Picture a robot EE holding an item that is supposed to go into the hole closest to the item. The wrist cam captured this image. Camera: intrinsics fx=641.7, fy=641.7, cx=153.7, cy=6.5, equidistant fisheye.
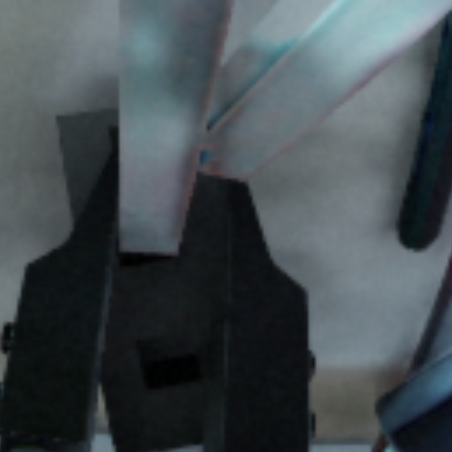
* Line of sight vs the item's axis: 20°

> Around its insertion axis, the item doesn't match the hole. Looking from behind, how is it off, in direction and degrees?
Clockwise by 14°

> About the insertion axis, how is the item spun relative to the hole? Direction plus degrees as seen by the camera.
CW 14°
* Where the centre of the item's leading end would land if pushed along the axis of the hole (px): (149, 237)
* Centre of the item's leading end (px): (149, 234)

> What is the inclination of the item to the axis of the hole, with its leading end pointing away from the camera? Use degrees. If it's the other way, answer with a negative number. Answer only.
5

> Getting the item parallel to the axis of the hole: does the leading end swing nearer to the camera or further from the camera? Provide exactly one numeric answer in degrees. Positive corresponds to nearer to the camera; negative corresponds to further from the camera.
5
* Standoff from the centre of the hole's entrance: 0.2 cm
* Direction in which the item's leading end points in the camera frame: [-0.02, 0.65, 0.76]
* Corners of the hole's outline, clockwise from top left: (111, 223), (175, 213), (187, 256), (120, 267)

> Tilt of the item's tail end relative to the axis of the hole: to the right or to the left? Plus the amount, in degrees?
0°
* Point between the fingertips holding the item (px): (177, 128)
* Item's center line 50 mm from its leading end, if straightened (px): (161, 74)
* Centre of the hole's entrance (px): (148, 240)
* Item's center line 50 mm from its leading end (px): (156, 100)
